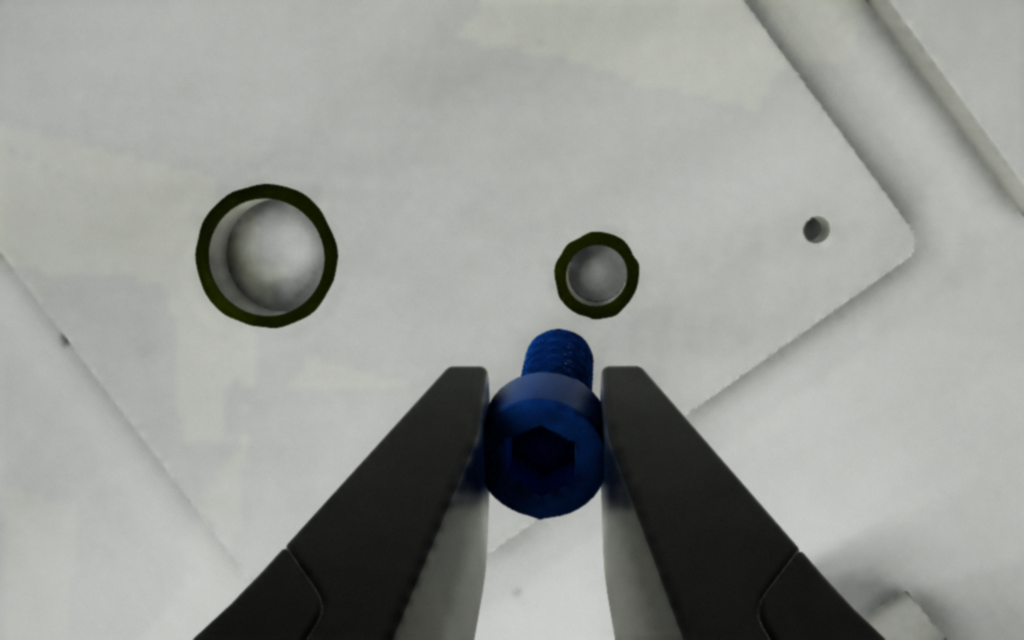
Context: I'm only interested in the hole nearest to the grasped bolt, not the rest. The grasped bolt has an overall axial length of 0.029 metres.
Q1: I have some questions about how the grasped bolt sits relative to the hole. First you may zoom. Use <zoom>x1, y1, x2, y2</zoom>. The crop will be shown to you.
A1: <zoom>410, 110, 750, 450</zoom>
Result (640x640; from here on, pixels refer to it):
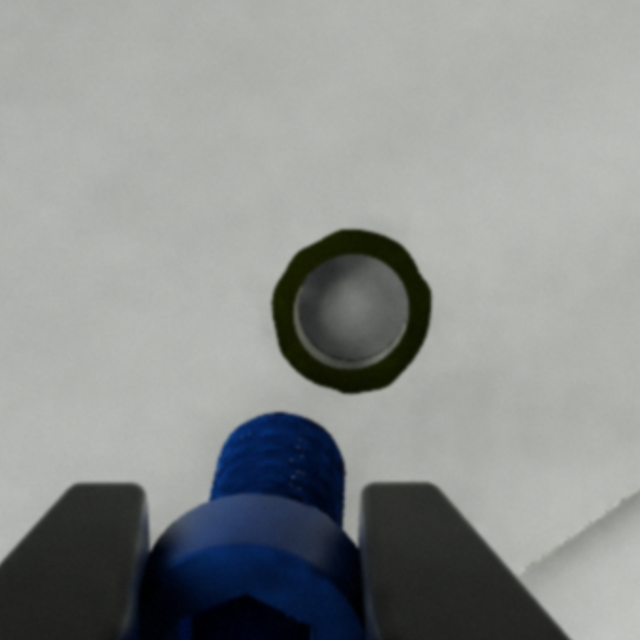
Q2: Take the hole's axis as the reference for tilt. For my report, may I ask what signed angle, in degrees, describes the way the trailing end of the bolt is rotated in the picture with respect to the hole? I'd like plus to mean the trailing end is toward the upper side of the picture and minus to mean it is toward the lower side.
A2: -12°
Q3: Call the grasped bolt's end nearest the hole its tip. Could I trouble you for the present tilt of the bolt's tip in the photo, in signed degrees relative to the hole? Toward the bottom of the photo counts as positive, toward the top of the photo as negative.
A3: -12°
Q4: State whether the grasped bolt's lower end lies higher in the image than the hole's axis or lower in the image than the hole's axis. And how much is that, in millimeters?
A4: Lower, 9 mm
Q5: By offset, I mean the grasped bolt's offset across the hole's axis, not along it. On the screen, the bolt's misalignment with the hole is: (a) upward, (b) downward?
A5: (b) downward
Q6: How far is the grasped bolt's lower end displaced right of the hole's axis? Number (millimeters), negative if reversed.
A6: -4
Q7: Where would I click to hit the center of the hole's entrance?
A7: (351,312)
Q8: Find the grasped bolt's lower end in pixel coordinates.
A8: (281,469)
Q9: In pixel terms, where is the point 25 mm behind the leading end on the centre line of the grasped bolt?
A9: (252,634)
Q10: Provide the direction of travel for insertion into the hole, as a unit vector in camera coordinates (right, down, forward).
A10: [0.10, -0.10, 0.99]
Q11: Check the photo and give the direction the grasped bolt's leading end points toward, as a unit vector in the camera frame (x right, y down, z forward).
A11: [0.10, -0.32, 0.94]
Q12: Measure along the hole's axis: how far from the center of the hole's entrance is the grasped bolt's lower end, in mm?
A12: Can't tell exactly from nearly end-on: probably 17 to 33 mm. A side view would help.
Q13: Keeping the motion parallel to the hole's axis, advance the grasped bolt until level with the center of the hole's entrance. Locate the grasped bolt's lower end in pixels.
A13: (298,421)
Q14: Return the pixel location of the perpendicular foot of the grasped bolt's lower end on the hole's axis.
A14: (344,338)
